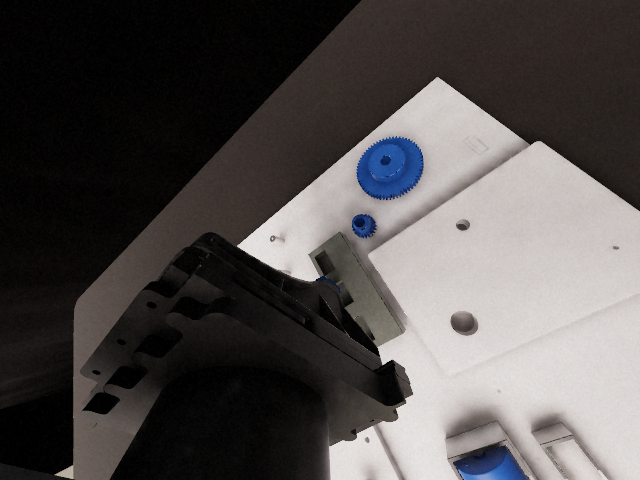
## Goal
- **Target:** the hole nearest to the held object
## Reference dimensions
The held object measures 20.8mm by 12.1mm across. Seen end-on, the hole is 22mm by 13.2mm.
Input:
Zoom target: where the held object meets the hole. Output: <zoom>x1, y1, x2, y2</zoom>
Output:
<zoom>280, 260, 380, 360</zoom>
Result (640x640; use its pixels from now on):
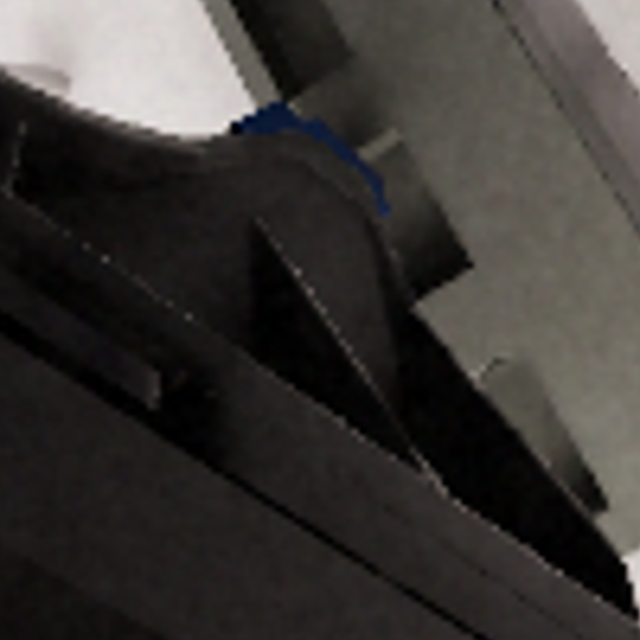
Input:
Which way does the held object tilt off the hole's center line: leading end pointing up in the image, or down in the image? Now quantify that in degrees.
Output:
Unclear from this view: probably between 39° up and 10° up. A closer look or another angle would help.
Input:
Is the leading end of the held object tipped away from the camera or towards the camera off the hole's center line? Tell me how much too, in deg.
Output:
Can't tell exactly from this view: probably between 2° towards and 27° away. A closer look or another angle would help.
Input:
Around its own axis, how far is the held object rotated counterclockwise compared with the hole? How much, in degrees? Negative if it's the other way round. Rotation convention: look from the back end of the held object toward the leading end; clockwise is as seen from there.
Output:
14
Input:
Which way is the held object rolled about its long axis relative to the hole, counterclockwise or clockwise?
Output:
counterclockwise
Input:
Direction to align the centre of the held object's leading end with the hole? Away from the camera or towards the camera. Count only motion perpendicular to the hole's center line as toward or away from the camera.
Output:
towards
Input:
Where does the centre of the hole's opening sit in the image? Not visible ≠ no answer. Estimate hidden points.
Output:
(395, 218)
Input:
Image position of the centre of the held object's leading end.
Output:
(333, 167)
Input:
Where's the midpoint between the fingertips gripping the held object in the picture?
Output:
(283, 190)
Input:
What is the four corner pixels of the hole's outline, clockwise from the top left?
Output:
(322, 174), (394, 126), (474, 266), (396, 313)
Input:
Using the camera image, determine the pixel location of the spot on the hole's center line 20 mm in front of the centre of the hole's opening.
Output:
(341, 224)
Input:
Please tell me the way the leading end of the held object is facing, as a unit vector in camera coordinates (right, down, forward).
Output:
[0.39, -0.03, 0.92]
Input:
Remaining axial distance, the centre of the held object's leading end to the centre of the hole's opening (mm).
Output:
Hard to tell from this far: roughly 0 to 15 mm. A closer look would help.
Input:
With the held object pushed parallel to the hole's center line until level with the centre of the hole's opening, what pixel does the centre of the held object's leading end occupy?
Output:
(349, 167)
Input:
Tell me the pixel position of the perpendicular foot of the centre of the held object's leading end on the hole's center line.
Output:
(381, 220)
